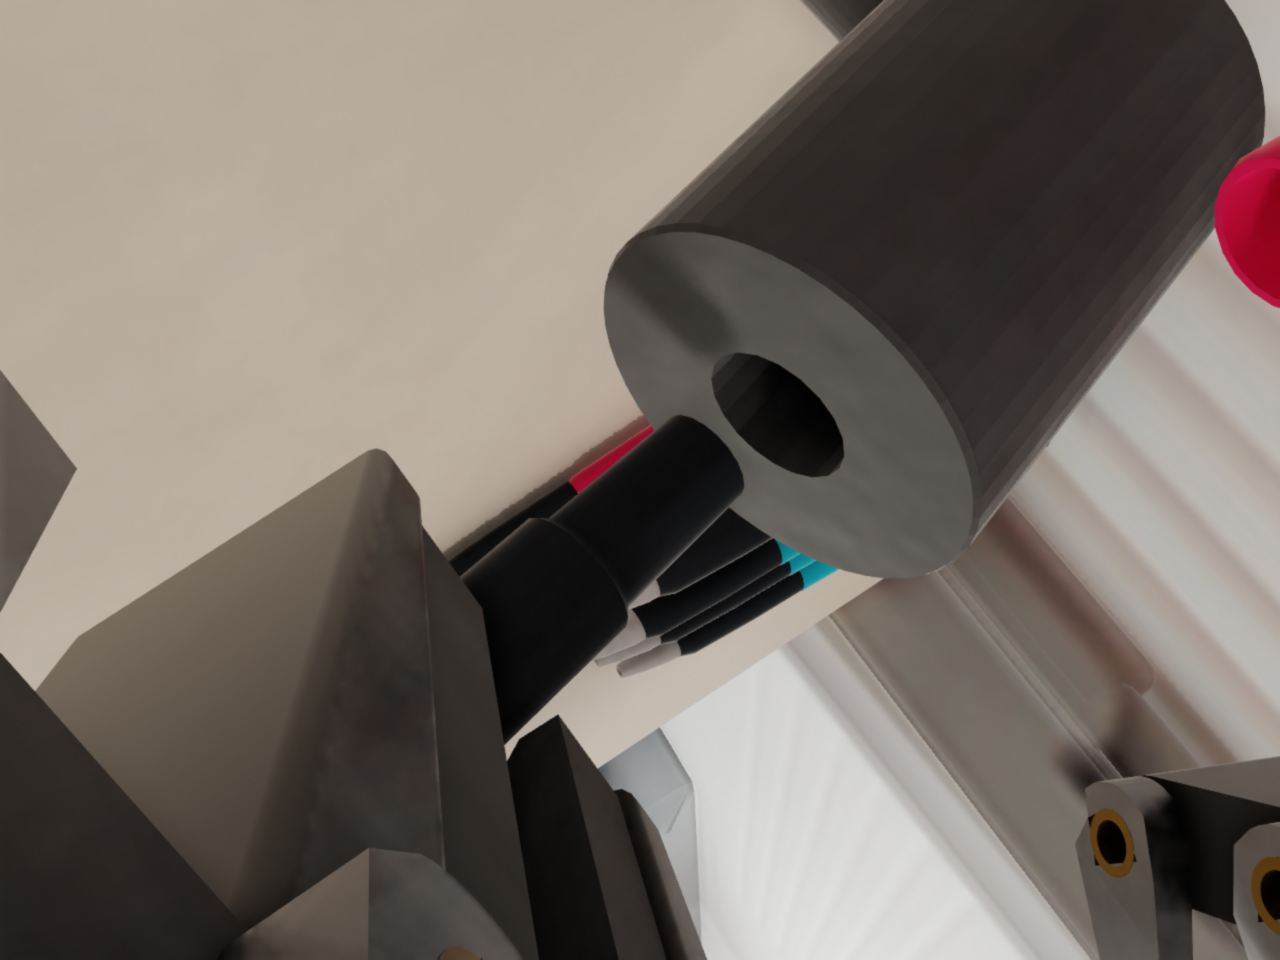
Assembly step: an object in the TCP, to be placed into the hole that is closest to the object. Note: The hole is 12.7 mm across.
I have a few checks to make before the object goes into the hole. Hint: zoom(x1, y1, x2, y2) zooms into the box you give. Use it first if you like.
zoom(350, 220, 1040, 910)
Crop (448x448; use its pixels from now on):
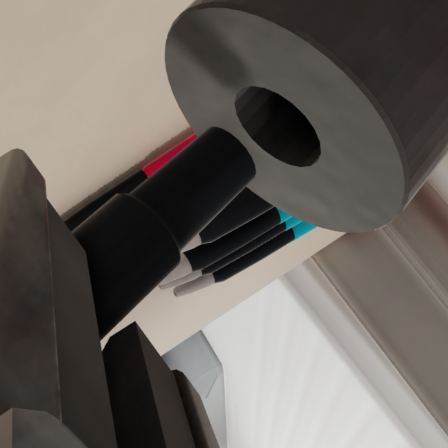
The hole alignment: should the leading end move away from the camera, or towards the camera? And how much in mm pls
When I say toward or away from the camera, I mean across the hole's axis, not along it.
2.1 mm away
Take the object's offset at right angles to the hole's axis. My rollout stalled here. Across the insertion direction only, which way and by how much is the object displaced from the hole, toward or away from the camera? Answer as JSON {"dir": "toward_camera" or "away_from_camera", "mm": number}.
{"dir": "toward_camera", "mm": 2.1}
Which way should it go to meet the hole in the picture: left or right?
Right
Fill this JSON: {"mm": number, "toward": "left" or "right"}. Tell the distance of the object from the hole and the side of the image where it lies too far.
{"mm": 2.0, "toward": "left"}
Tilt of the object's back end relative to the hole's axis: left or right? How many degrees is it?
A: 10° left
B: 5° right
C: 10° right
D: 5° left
D
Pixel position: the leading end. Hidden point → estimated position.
[229, 154]
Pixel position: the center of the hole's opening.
[276, 127]
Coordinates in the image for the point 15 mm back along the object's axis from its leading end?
[139, 236]
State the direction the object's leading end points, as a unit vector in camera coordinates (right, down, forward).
[0.68, -0.60, 0.43]
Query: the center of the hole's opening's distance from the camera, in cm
11.4 cm
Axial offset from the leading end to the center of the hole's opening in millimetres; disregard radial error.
8.1 mm
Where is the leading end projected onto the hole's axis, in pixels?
[236, 171]
